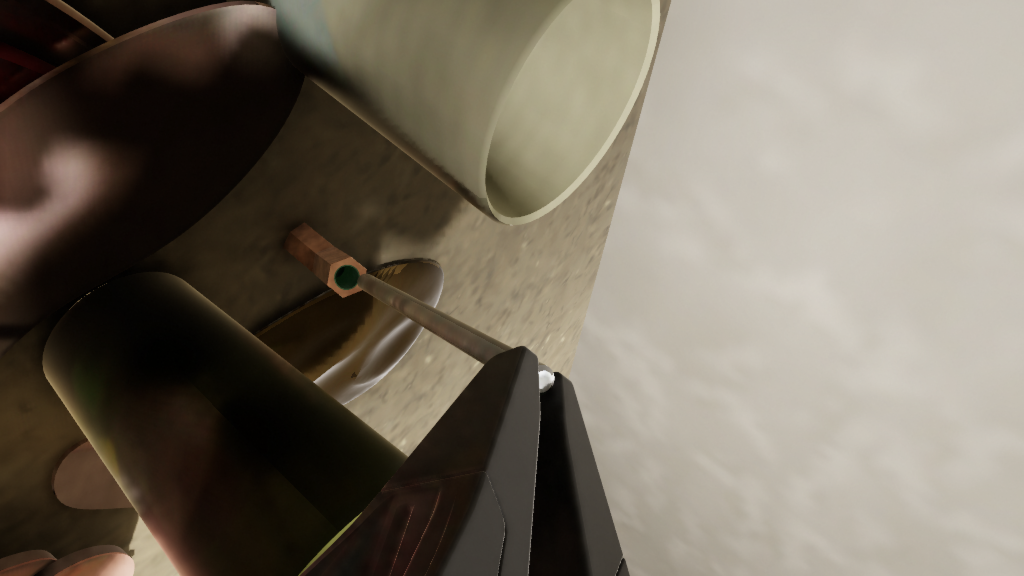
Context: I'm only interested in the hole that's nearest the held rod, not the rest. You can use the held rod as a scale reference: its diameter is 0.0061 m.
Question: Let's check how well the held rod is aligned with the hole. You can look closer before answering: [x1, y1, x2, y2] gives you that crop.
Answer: [320, 220, 420, 320]
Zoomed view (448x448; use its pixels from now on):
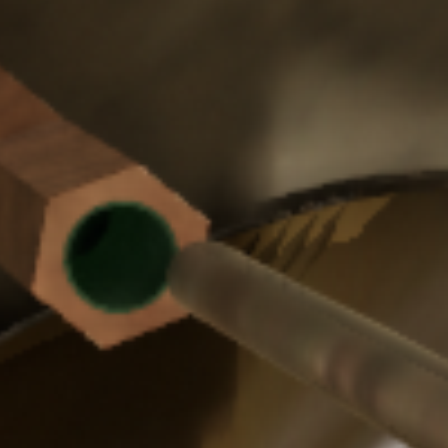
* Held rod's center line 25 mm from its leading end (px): [284, 322]
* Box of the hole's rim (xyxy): [69, 205, 172, 307]

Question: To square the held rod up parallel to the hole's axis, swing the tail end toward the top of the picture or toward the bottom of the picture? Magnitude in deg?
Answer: 1.4° down
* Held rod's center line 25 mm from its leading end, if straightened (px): [280, 330]

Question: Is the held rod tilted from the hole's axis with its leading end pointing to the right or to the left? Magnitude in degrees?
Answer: 0.7° left
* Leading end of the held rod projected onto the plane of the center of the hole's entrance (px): [164, 250]
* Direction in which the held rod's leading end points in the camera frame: [-0.44, -0.15, 0.89]
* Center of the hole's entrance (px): [121, 257]
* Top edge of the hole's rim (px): [118, 205]
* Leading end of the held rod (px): [201, 275]
